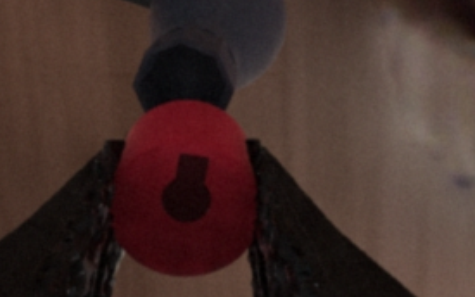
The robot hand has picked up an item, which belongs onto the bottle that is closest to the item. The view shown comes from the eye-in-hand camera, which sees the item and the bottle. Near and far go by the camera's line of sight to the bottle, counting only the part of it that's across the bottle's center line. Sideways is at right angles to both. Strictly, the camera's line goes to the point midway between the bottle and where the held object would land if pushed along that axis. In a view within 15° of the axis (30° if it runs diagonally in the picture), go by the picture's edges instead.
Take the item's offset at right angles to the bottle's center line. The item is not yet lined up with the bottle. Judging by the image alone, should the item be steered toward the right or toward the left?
Toward the left
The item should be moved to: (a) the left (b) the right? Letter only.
a
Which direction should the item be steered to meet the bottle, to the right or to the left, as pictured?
It should be steered to the left.
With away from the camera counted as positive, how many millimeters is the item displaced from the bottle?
14.6 mm
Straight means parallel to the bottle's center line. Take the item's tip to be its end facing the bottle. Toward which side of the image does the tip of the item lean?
Left
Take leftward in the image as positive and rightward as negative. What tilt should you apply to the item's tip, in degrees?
-8.8°
